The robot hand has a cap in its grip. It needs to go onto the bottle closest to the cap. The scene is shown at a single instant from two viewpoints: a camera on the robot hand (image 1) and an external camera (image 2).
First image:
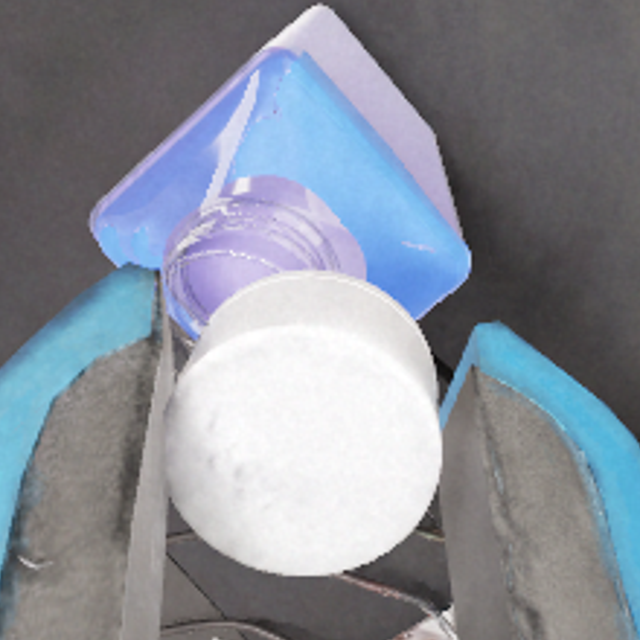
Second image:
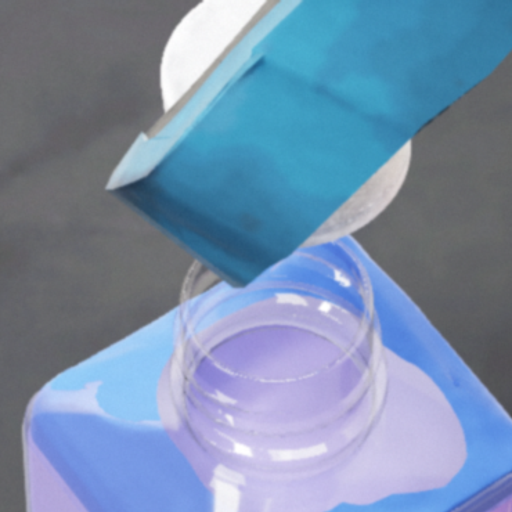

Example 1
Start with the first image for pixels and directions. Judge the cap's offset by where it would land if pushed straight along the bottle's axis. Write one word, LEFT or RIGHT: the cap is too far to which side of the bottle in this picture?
RIGHT
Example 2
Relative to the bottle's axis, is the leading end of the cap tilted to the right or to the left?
Right
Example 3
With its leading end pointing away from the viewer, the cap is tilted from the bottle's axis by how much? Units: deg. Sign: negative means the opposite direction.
+7
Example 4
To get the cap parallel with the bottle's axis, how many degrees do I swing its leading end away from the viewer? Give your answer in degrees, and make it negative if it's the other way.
-7
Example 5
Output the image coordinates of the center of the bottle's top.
(232, 331)
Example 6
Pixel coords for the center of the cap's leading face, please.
(312, 387)
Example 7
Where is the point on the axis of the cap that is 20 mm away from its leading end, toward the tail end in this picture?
(300, 448)
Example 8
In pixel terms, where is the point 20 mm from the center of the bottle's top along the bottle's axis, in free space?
(210, 387)
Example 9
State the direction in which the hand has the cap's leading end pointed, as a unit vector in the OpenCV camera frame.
[0.02, -0.31, 0.95]
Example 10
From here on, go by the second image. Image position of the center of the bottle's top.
(276, 298)
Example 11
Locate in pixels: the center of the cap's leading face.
(290, 152)
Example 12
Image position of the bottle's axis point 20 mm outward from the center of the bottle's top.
(280, 230)
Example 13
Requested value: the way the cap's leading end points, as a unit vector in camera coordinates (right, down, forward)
[0.07, 0.57, 0.82]
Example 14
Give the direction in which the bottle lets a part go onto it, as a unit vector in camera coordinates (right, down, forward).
[-0.05, 0.56, 0.83]
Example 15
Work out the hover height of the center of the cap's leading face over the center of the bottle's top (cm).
1.93 cm
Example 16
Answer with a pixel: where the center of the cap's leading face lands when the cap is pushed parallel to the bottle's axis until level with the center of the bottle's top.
(286, 219)
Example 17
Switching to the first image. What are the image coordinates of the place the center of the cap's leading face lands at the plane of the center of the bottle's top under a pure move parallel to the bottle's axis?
(321, 332)
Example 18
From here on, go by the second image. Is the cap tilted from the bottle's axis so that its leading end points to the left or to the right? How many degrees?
Right, 7 deg
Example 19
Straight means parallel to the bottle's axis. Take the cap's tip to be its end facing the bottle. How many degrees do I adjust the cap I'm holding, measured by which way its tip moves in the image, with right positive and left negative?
-7°
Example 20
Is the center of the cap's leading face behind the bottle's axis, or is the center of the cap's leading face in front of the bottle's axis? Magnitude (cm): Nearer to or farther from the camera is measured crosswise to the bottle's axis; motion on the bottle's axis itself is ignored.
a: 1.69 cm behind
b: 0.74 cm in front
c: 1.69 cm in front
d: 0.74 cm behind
a
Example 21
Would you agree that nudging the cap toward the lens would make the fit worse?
No
